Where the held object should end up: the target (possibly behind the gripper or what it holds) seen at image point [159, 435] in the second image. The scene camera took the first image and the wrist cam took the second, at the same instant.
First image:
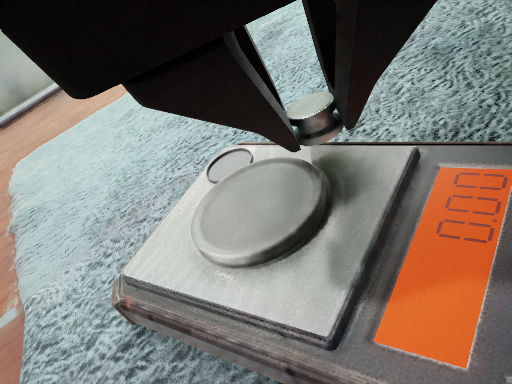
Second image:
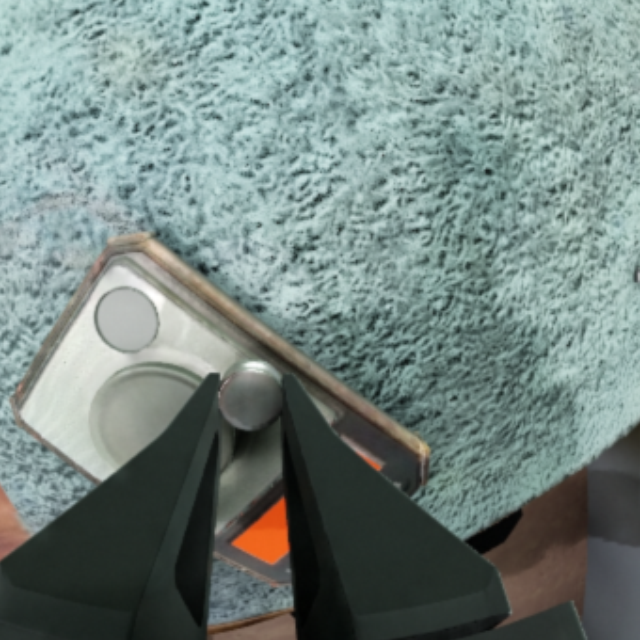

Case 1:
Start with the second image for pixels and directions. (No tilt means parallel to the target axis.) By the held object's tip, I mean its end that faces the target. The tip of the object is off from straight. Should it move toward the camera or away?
toward

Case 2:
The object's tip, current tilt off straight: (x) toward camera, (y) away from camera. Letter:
y

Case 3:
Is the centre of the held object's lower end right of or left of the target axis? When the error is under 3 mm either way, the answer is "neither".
Right

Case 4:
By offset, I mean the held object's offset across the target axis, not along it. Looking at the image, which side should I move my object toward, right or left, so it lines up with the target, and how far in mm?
Left, 21.9 mm

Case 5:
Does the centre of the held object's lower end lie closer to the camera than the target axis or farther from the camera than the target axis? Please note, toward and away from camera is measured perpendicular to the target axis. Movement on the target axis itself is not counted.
Closer
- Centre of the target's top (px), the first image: x=254, y=203
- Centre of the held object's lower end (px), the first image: x=320, y=132
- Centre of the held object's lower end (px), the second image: x=251, y=387
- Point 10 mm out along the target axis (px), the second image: x=151, y=452
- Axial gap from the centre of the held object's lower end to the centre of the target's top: 3.6 mm
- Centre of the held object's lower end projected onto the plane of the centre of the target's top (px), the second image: x=251, y=382
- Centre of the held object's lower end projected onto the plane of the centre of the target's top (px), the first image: x=323, y=140

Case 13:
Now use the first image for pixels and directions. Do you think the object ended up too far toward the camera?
No

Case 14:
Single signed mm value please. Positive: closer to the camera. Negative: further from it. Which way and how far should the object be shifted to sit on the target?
16.3
